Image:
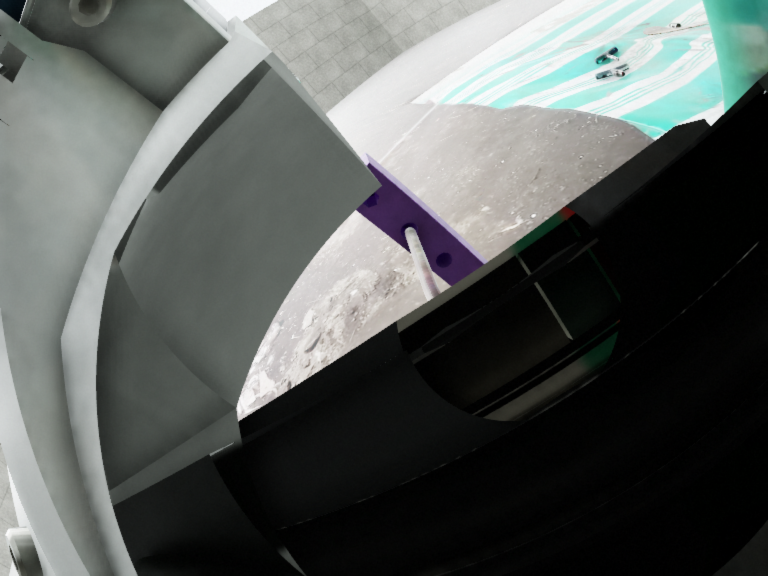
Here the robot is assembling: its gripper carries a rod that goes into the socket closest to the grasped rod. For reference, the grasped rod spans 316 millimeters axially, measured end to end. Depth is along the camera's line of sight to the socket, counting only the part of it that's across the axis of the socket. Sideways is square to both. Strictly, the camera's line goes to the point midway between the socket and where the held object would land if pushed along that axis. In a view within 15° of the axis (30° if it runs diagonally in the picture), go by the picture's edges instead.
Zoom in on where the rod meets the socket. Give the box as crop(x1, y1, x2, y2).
crop(350, 190, 450, 290)
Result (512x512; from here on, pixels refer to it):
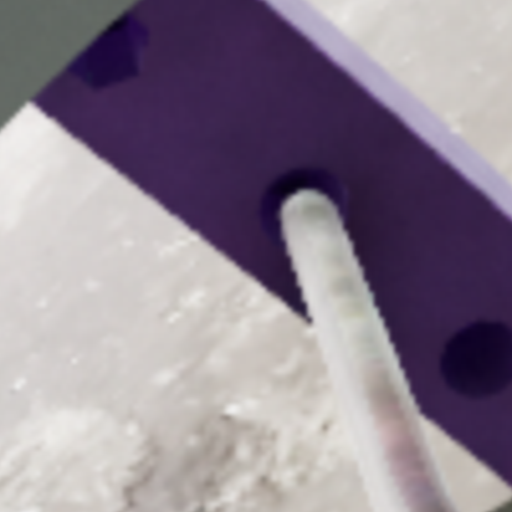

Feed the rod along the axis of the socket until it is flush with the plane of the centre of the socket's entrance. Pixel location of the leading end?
(304, 208)

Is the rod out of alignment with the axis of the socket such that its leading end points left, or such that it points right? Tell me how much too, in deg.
right, 1°

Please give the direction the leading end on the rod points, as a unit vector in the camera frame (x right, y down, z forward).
[-0.09, -0.49, 0.86]

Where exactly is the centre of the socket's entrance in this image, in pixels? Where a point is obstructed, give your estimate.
(304, 210)

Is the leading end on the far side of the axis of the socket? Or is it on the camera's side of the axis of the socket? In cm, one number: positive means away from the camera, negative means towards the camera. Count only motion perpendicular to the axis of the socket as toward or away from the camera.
-0.02

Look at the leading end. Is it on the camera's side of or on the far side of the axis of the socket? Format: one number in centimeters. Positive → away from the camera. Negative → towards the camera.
-0.02

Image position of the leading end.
(305, 210)

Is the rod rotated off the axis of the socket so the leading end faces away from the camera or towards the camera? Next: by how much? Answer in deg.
away, 3°

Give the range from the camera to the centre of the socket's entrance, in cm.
25.8 cm

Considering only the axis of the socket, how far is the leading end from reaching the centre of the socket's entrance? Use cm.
0.06 cm
